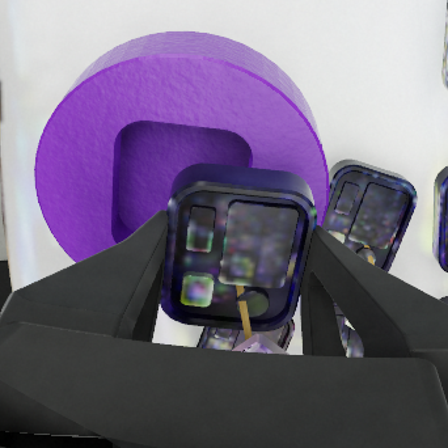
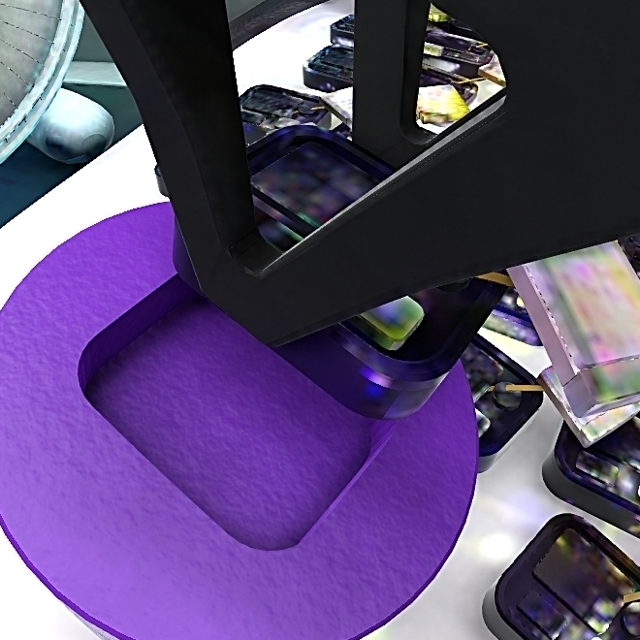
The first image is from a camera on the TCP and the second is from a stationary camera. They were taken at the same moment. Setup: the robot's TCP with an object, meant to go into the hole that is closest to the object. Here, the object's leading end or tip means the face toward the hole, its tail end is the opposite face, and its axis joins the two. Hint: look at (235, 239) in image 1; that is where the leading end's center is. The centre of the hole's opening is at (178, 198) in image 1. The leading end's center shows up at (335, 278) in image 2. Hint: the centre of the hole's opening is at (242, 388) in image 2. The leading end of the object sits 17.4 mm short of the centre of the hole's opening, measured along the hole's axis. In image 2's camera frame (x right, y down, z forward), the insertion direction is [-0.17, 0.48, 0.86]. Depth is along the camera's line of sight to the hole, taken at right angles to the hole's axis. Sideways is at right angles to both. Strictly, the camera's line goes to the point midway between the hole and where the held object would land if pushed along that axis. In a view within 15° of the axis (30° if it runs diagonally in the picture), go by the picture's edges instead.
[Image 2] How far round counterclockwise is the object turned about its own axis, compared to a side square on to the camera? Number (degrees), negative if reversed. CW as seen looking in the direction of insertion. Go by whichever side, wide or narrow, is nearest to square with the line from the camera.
-19.1
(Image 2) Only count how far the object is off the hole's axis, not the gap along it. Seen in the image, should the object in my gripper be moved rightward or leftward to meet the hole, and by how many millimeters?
Leftward, 6.9 mm
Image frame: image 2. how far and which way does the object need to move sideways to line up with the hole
6.9 mm left
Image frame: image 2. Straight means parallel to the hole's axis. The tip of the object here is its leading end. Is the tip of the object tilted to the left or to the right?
The tip is tilted to the right.
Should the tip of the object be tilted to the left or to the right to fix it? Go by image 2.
The tip should be tilted to the left.
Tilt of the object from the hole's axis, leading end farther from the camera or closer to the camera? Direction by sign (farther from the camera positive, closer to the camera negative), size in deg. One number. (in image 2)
-1.8
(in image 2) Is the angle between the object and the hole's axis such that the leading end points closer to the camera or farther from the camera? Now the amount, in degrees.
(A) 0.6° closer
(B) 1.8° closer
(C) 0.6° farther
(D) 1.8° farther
B
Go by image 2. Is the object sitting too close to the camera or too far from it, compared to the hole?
Too far
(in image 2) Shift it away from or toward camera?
Toward
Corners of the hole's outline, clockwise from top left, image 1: (115, 116), (257, 133), (234, 268), (110, 252)
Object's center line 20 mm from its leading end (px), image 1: (235, 280)
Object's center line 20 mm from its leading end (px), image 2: (369, 190)
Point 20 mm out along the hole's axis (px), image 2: (265, 327)
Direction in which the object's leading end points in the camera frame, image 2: [-0.14, 0.53, 0.84]
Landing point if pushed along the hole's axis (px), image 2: (308, 333)
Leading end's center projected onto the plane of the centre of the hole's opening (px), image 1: (235, 207)
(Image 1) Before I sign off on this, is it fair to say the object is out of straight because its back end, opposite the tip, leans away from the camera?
No
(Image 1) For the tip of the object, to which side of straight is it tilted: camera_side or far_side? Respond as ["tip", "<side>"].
["tip", "far_side"]
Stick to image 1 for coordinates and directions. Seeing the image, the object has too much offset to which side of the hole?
The right
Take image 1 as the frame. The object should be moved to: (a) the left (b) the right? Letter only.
a
